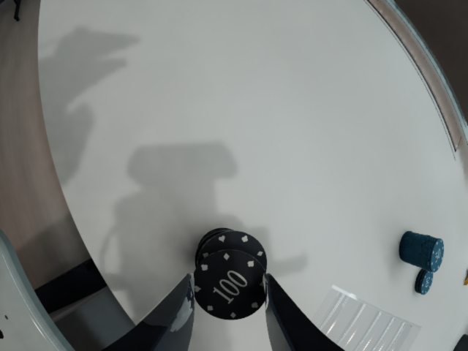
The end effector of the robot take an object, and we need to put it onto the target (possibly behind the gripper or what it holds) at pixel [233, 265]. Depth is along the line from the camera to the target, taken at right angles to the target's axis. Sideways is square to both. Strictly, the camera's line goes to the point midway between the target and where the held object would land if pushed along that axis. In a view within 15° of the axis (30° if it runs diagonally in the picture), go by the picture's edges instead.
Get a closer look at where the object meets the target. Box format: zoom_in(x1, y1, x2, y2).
zoom_in(140, 191, 300, 351)
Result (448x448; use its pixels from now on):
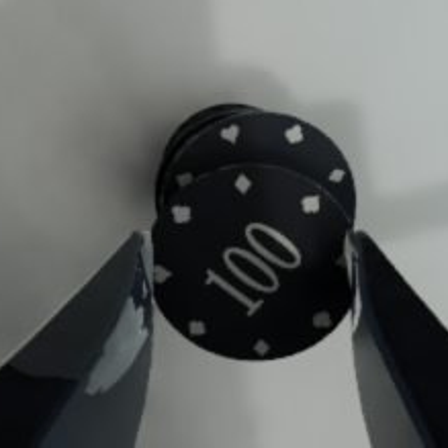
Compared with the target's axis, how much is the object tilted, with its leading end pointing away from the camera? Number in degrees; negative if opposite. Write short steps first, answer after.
Leading end at x=253, y=264
10 mm back along its center line: x=250, y=283
If it were straight, that would be at x=264, y=284
The difference has a component of 7.5 px nearer to the camera
At about 5.31 px/mm, that's 7.5 / 5.31 = 1.4 mm
Its back end leans asin(1.4 / 10) = 8° that way, so its leading end points further from the camera
Answer: 8
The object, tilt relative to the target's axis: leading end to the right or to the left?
Right
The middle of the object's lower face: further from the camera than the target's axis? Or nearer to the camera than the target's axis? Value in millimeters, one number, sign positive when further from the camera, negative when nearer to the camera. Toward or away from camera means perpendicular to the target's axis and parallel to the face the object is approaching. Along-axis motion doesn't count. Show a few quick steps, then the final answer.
Leading end at x=253, y=264, target at x=262, y=209
Gap along the axis ≈ 8.4 mm
Pushed straight on, it lands at x=245, y=249
Its miss has a component of 25.5 px further from the camera
Scale that way ≈ 4.73 px/mm
Offset = 25.5 / 4.73 = 5.4 mm
Answer: 5.4
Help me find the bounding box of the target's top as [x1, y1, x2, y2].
[162, 113, 356, 298]
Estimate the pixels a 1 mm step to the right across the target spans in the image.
5.1
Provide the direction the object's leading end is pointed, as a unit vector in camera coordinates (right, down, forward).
[0.04, 0.17, 0.98]
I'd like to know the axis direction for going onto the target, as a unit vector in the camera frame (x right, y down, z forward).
[-0.20, 0.14, 0.97]
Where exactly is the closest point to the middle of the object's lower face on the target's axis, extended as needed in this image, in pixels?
x=271, y=221
